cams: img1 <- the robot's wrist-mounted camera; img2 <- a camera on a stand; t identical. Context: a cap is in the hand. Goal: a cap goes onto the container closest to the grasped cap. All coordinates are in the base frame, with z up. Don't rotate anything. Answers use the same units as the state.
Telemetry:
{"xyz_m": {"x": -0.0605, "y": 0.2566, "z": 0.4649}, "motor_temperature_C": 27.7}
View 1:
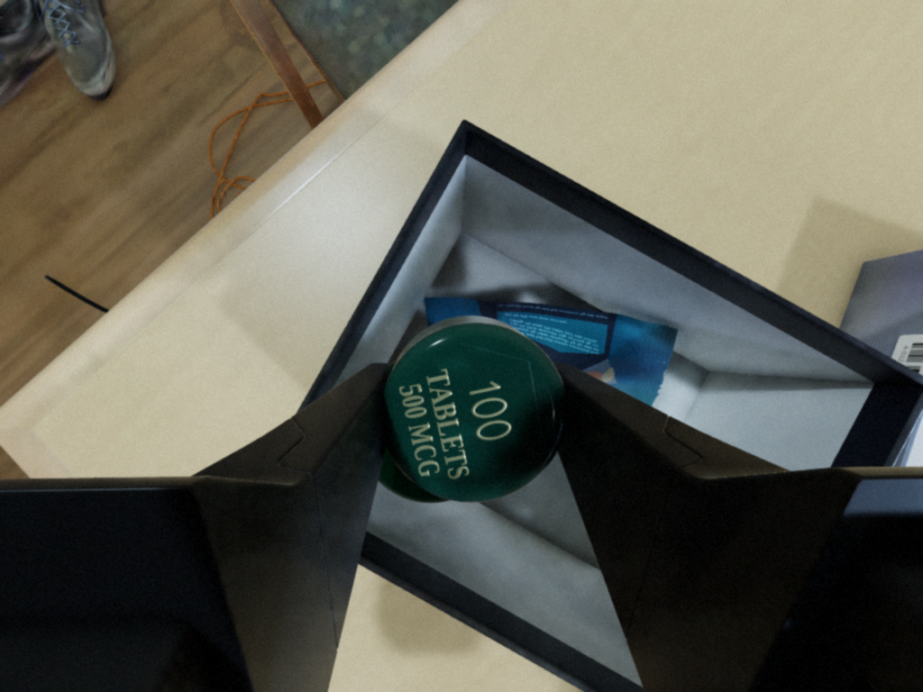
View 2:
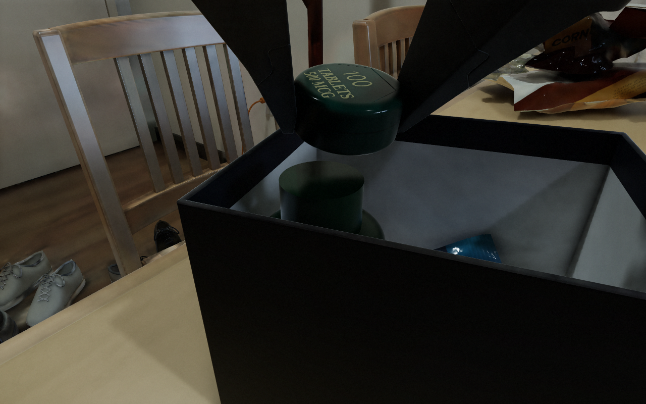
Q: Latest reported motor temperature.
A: 27.7 C
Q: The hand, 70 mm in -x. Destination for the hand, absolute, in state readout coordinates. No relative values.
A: {"x": -0.1305, "y": 0.2566, "z": 0.4649}
